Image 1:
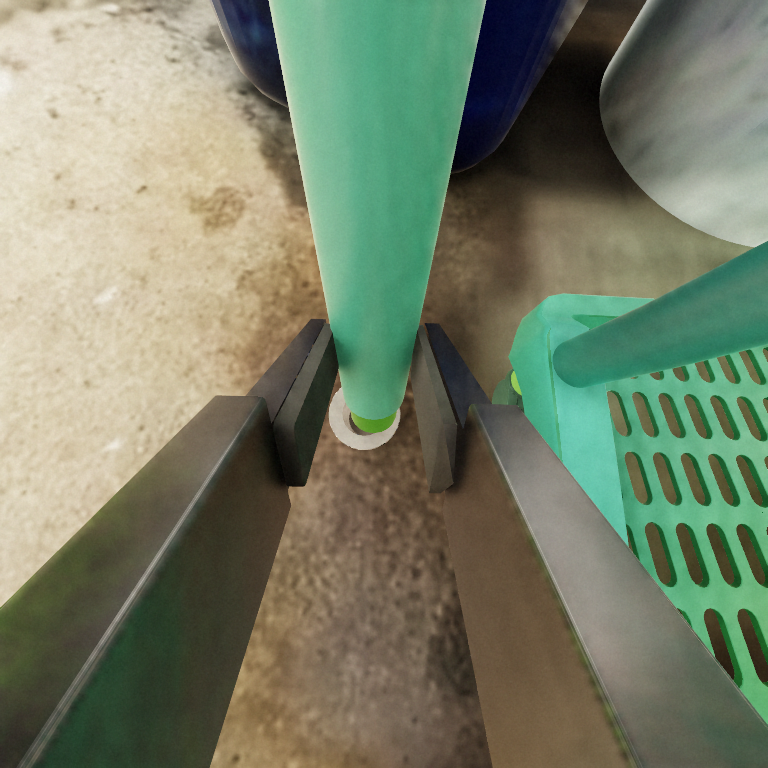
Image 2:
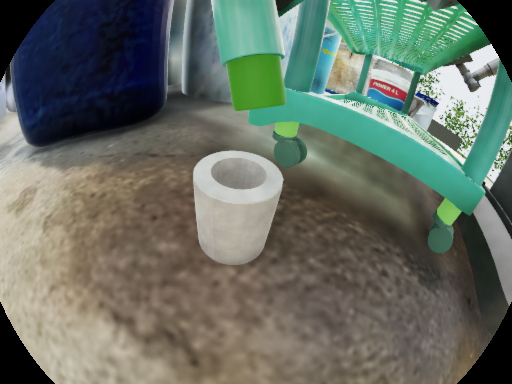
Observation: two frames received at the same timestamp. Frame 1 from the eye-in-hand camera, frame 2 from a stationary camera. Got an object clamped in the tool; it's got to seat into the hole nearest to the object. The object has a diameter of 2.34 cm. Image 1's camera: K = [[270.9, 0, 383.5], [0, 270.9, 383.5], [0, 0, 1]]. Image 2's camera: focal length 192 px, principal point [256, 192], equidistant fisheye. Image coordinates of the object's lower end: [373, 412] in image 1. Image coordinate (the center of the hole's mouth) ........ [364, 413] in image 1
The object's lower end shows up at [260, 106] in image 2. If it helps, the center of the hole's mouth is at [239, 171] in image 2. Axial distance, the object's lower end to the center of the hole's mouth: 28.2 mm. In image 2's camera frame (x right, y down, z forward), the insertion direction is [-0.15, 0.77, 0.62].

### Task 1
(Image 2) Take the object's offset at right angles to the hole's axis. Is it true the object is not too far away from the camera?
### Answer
No
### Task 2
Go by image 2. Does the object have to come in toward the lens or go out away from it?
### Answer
in
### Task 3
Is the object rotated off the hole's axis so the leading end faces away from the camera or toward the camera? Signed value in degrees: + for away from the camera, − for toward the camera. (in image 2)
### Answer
-11
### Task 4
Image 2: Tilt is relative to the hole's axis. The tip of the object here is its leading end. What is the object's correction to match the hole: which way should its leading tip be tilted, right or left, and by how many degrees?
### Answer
Left, 17 degrees
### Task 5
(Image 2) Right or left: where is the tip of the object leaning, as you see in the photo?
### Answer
right
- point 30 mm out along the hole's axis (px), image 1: [362, 406]
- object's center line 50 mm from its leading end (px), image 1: [374, 336]
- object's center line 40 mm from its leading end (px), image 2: [244, 10]
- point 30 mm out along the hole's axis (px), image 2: [248, 102]
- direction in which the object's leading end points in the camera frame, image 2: [0.14, 0.87, 0.47]
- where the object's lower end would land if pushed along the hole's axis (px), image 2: [250, 169]
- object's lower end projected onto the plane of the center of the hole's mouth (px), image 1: [373, 417]
